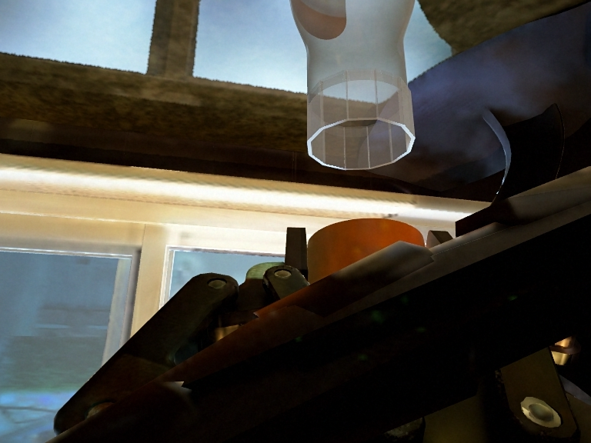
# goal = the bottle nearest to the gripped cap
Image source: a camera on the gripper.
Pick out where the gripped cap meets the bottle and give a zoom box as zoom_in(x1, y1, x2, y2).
zoom_in(230, 60, 490, 320)
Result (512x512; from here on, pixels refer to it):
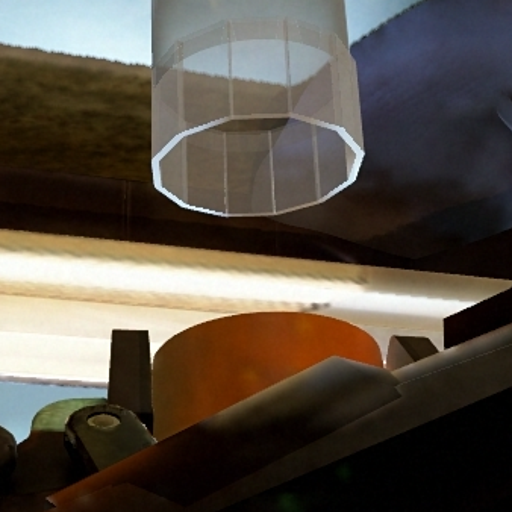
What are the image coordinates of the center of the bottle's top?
[255, 171]
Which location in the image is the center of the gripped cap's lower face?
[264, 363]
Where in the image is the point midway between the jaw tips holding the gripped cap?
[262, 372]
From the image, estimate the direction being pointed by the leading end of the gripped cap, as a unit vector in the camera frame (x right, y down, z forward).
[0.02, -0.89, 0.46]
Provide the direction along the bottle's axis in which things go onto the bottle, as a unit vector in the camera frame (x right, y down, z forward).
[0.01, -0.94, 0.33]
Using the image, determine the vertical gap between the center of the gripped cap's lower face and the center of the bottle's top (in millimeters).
34.1 mm
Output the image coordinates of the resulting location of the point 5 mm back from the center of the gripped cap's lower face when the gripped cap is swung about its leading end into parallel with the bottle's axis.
[265, 387]
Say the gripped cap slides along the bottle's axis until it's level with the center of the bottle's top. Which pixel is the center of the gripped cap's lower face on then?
[257, 209]
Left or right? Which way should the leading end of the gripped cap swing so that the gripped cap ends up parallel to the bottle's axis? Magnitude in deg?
right, 1°
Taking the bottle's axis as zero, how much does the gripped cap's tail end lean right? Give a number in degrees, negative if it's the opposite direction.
1
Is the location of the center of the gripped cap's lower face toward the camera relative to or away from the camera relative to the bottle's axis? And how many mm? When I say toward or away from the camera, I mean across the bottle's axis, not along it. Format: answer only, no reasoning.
away, 16.7 mm
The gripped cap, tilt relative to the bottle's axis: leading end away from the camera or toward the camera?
away
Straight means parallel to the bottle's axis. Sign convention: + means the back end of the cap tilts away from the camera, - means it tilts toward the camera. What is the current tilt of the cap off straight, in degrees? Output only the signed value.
-8
